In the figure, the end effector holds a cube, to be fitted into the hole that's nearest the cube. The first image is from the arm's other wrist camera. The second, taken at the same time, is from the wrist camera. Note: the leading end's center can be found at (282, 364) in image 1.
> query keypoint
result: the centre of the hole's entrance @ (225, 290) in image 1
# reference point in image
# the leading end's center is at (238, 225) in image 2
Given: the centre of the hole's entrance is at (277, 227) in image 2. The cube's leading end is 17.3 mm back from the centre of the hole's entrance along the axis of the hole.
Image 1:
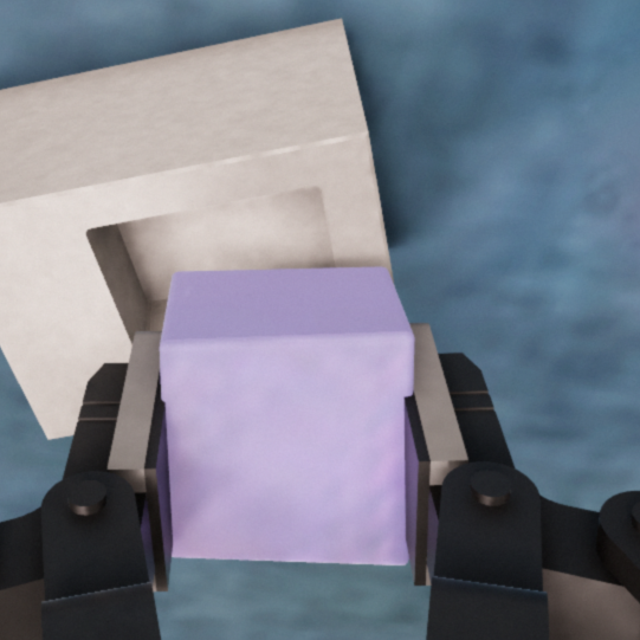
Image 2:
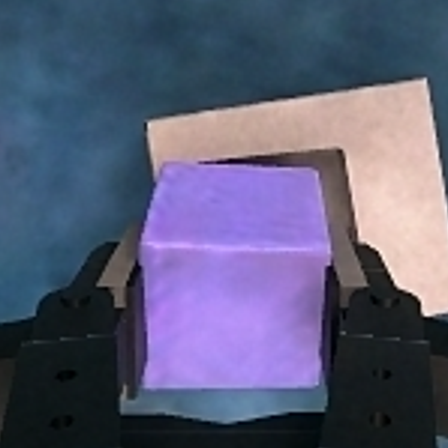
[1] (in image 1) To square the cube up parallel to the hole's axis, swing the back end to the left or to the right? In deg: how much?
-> Right, 2°
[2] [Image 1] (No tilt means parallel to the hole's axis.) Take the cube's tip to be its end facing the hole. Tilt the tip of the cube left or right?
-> Left
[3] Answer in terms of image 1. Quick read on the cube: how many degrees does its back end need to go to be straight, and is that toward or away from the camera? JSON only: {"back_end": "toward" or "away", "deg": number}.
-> {"back_end": "away", "deg": 27}
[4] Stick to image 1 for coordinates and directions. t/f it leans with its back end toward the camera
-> true
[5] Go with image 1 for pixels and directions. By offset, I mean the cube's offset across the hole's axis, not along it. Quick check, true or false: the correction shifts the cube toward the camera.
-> True
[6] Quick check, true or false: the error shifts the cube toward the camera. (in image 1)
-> False
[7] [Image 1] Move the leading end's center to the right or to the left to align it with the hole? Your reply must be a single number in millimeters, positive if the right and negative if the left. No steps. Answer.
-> -9.5
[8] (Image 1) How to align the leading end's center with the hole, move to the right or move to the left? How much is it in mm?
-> Left, 9.5 mm
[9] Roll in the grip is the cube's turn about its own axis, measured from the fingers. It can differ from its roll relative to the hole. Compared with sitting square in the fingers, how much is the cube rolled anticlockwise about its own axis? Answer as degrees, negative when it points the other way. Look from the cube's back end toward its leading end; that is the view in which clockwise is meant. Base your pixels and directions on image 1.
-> 0
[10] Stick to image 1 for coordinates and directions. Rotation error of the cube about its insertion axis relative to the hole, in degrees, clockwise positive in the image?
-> +10
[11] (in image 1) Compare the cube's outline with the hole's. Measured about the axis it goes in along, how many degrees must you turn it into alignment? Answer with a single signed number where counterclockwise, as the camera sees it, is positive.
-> +10 degrees
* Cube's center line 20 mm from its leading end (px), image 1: (283, 409)
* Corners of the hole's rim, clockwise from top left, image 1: (84, 229), (319, 184), (353, 344), (144, 380)
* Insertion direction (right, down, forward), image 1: [-0.03, -0.62, 0.79]
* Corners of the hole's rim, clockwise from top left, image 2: (187, 164), (343, 140), (367, 292), (209, 316)
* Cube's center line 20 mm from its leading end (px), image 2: (236, 275)
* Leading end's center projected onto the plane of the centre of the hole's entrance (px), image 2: (242, 217)
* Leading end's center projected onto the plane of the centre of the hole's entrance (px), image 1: (275, 297)
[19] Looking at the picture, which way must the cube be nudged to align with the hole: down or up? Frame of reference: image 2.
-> Down
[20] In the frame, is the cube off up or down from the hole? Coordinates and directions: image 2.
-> up
